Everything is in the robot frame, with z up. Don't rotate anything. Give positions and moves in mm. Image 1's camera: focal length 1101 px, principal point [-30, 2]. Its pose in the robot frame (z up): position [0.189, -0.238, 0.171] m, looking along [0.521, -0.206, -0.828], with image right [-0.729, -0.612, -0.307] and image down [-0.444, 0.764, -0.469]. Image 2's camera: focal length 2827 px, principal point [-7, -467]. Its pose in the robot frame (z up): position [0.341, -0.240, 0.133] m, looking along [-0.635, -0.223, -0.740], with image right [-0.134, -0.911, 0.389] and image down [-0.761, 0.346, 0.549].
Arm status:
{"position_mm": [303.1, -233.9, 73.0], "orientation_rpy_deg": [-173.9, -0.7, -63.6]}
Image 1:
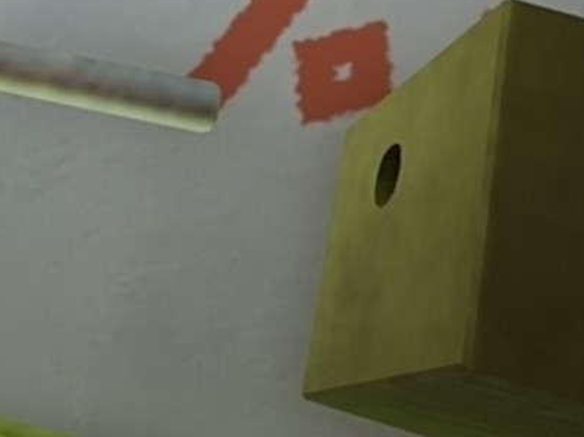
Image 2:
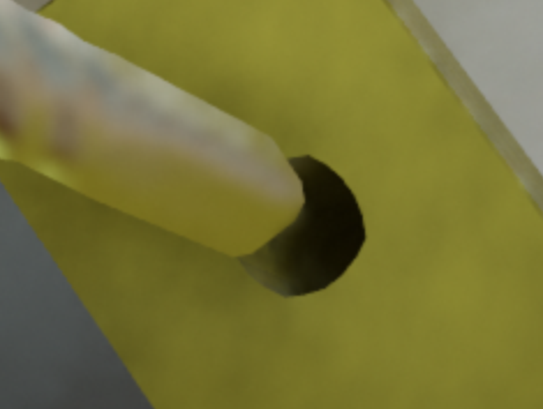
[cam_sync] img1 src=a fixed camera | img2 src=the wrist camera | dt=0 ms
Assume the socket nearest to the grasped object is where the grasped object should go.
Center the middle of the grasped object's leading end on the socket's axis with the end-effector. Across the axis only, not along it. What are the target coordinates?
[303.3, -232.6, 71.1]
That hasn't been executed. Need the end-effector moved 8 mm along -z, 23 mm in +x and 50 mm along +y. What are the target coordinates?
[326.1, -183.9, 65.0]
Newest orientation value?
[-173.9, -0.7, -63.6]
